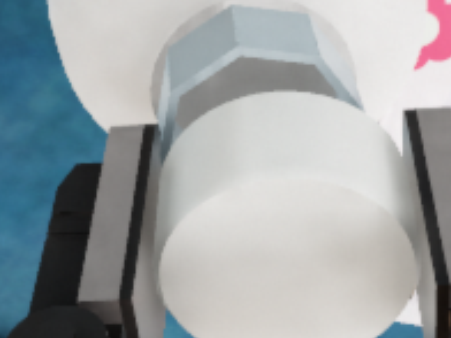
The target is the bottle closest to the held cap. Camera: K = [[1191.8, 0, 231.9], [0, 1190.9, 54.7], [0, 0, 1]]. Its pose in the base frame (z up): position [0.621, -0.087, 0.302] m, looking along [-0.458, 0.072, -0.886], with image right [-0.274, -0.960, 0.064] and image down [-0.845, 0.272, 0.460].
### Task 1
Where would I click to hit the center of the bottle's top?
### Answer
(261, 138)

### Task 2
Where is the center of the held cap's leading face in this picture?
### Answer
(283, 191)

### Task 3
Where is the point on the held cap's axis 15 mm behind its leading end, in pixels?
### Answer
(287, 264)

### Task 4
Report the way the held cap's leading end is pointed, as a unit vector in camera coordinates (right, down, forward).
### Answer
[0.00, -0.56, 0.83]

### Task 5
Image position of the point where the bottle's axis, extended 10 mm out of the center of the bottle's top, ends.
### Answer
(267, 176)

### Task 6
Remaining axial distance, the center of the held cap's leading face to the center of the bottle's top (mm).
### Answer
2.9 mm

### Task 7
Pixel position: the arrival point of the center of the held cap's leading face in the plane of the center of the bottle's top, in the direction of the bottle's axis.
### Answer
(281, 180)

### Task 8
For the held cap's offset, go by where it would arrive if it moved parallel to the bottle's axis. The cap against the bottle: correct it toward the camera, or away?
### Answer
toward the camera

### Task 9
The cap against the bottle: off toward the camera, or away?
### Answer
away

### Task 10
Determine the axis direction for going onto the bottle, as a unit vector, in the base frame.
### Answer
[0.00, 0.00, -1.00]

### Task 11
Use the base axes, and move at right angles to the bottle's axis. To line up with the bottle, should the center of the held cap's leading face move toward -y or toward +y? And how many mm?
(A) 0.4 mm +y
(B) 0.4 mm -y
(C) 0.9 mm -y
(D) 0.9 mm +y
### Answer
D

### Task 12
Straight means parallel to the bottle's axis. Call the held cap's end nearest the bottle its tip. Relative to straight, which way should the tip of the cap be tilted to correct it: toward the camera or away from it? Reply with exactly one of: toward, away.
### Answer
away

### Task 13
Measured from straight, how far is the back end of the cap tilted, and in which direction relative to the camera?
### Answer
6°, away from the camera

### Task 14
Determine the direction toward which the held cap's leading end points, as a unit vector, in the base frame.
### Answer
[0.09, -0.10, -0.99]

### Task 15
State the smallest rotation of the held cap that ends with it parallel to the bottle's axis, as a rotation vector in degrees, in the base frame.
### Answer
[6, 5, 0]

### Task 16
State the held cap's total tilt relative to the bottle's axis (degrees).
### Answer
8°
